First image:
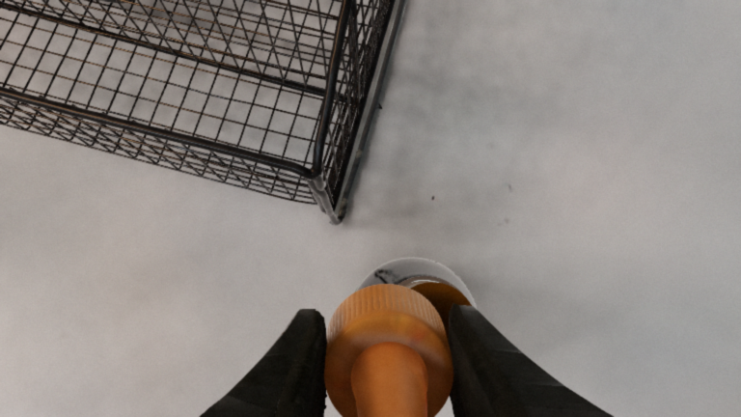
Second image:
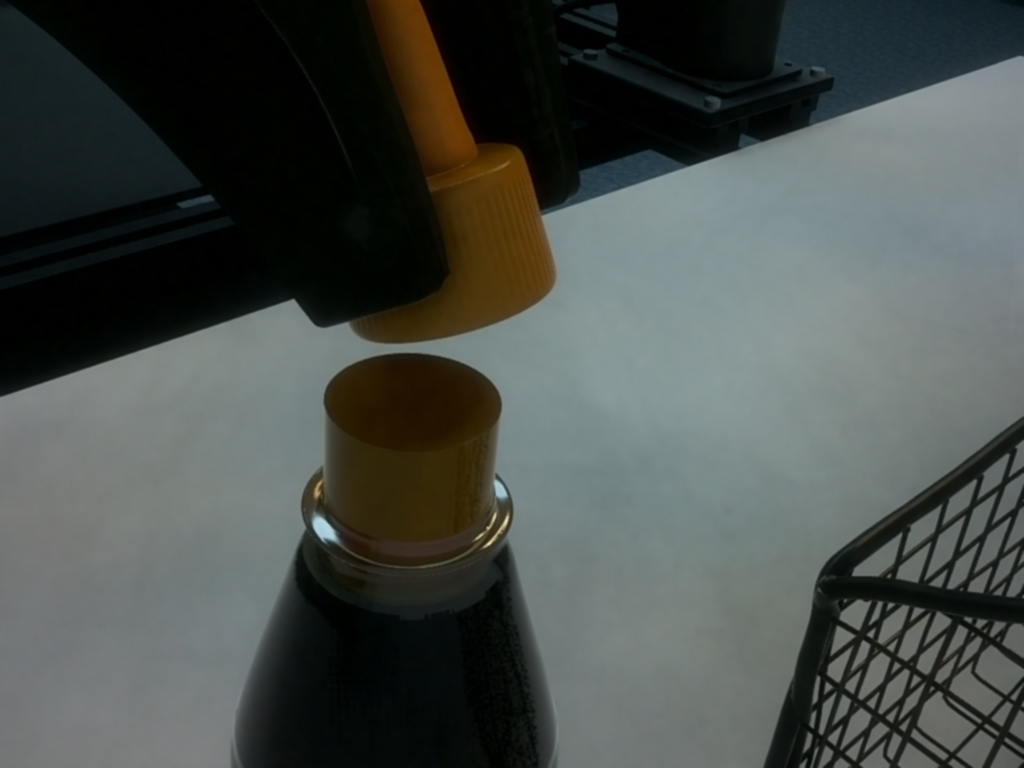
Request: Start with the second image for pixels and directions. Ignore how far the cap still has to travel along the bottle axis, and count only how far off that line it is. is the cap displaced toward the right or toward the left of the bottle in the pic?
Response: toward the right
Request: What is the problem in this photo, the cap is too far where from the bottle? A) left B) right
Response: B
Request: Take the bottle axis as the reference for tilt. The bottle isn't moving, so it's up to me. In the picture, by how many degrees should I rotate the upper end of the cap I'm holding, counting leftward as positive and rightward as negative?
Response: -17°
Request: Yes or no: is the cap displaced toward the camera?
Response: No
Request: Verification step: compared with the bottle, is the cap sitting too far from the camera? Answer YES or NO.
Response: YES
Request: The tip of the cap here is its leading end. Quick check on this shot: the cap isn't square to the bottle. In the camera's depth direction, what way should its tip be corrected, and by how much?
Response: Away from the camera, 11°
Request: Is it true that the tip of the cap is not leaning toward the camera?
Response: No
